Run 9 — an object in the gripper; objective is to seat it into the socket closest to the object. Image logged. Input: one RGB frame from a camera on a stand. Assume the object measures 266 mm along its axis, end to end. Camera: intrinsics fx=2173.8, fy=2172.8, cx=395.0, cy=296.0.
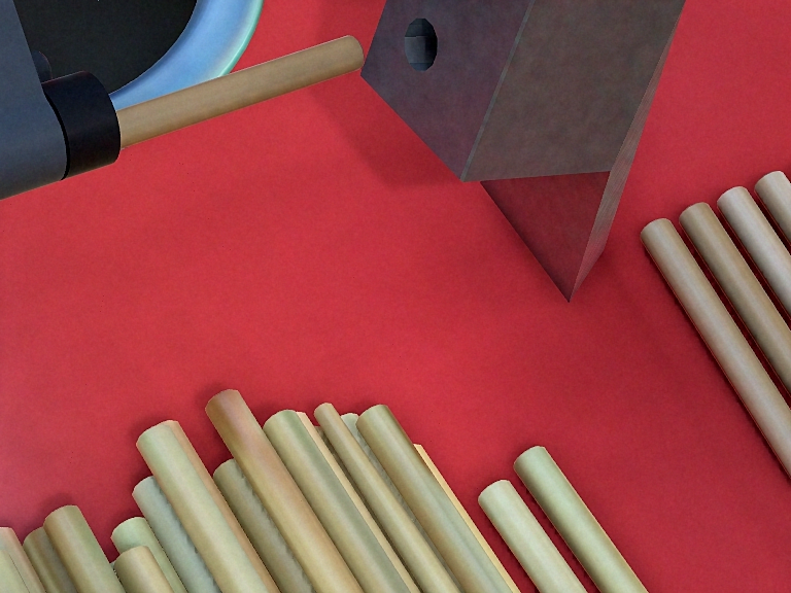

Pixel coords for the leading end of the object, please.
(355, 51)

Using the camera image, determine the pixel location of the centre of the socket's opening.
(420, 44)

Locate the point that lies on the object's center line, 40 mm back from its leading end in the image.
(173, 111)

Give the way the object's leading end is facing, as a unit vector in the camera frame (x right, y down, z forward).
[0.81, -0.32, 0.50]

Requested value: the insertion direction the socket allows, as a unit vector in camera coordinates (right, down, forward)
[0.79, -0.09, 0.60]

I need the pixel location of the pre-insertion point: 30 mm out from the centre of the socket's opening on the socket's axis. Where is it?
(288, 48)

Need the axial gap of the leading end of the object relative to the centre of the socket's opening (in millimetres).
8.7 mm

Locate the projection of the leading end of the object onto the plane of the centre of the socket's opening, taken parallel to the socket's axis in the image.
(391, 50)

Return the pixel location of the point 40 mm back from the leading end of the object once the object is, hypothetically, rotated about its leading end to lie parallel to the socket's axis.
(173, 57)

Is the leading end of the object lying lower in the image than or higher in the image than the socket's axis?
Lower

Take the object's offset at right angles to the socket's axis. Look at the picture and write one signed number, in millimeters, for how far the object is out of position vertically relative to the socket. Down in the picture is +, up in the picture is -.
+1.0 mm

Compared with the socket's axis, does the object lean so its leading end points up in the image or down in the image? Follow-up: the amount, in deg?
Up, 14 deg

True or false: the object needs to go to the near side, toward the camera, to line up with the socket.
True

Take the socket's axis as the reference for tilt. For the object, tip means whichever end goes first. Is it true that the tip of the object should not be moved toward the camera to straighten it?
Yes

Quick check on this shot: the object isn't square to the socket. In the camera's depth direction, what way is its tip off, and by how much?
Toward the camera, 4°
